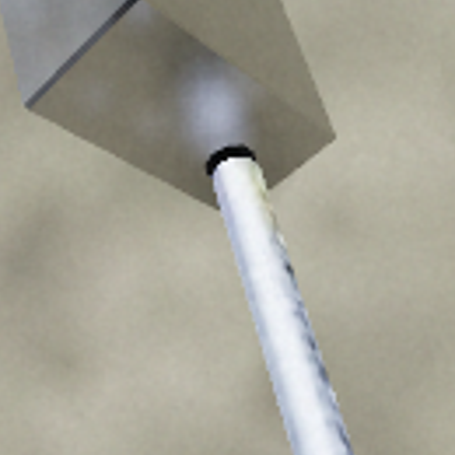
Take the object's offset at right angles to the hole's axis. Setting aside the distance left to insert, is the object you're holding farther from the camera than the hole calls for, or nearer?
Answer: Nearer

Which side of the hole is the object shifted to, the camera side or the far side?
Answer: The camera side, 4.1 mm.

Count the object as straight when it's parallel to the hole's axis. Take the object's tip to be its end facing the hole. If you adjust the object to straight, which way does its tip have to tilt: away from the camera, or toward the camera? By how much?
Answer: Toward the camera, 3.7 degrees

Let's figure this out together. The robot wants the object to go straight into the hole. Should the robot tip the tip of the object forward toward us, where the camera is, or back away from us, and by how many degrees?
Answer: Forward toward us, 3.7 degrees.
